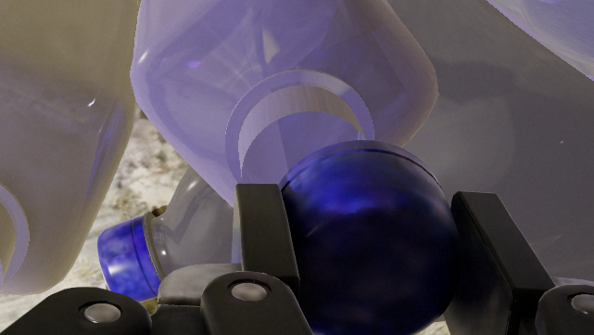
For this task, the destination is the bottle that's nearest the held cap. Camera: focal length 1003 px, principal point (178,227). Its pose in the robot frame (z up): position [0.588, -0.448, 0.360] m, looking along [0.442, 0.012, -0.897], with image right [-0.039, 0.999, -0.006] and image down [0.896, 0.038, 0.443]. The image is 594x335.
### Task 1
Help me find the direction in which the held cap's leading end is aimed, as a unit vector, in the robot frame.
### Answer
[-0.09, 0.02, -1.00]
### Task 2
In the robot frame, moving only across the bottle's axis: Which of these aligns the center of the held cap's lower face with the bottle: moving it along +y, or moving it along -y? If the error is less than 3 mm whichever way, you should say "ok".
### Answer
-y
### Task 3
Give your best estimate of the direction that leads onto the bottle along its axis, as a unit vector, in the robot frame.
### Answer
[0.00, 0.00, -1.00]
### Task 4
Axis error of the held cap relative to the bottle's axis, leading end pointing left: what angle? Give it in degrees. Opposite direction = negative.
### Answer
-3
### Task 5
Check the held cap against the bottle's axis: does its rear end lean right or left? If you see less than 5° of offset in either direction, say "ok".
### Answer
ok
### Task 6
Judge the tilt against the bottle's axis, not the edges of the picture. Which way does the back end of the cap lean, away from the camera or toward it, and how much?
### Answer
Away from the camera, 4 degrees.
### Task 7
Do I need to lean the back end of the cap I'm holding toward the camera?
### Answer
Yes.
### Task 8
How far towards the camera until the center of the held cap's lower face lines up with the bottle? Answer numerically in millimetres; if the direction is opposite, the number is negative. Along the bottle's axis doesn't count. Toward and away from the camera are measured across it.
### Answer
-0.2
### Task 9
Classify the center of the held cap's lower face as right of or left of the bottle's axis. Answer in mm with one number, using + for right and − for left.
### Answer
5.9
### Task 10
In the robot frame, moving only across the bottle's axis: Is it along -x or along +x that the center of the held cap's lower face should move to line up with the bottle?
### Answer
+x
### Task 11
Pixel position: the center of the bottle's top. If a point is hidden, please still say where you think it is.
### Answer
(307,174)
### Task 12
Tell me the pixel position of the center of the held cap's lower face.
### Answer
(355,219)
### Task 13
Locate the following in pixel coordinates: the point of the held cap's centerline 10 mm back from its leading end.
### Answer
(362,250)
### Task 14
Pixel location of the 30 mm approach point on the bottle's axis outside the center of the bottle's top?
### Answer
(326,244)
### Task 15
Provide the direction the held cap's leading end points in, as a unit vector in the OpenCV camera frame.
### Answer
[0.03, -0.52, 0.85]
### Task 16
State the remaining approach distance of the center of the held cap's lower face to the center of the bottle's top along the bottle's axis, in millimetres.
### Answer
24.6 mm
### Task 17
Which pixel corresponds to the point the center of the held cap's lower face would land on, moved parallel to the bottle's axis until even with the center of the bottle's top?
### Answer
(336,164)
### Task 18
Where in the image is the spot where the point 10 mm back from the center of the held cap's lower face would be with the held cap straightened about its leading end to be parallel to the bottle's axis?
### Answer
(364,245)
